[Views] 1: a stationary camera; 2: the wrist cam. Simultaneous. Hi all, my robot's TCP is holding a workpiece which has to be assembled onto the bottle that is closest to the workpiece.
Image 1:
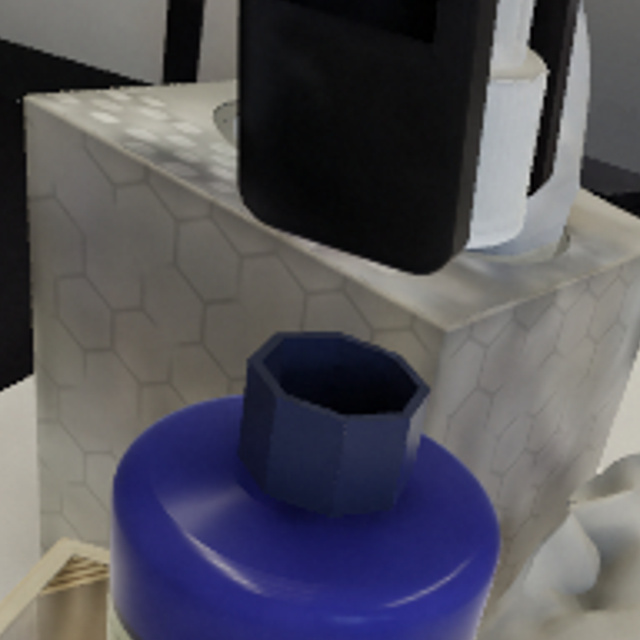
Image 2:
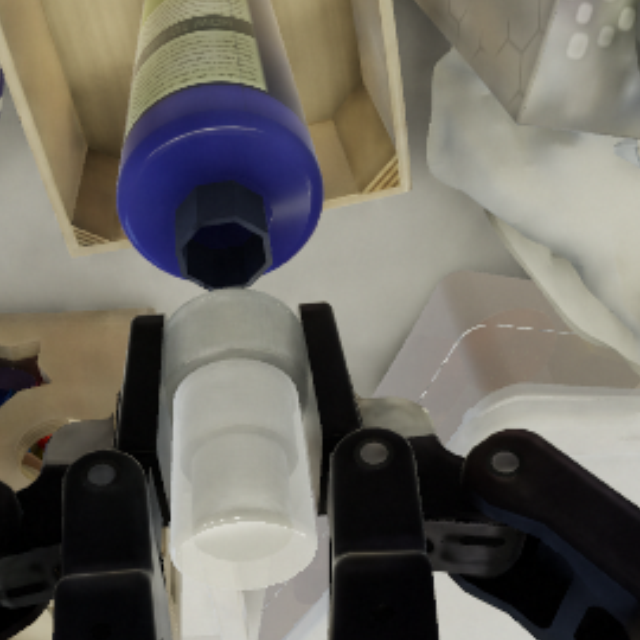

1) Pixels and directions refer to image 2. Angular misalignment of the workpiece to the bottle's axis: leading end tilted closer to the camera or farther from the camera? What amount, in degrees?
farther, 4°
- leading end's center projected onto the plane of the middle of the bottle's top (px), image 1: (366, 382)
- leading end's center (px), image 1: (400, 196)
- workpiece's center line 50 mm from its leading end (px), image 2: (243, 551)
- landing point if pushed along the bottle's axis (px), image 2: (227, 266)
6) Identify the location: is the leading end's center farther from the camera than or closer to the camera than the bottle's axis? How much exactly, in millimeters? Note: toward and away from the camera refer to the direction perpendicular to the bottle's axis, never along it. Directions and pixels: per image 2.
farther, 3.0 mm
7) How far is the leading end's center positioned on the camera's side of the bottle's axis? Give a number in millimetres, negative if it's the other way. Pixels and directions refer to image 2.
-3.0
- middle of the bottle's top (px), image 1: (342, 374)
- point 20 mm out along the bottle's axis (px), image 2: (228, 317)
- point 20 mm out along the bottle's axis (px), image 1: (368, 223)
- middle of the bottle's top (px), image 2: (224, 256)
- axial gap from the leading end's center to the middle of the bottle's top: 24.3 mm
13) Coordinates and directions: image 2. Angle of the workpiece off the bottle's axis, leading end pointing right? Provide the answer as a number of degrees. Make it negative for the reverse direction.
1
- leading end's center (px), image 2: (232, 342)
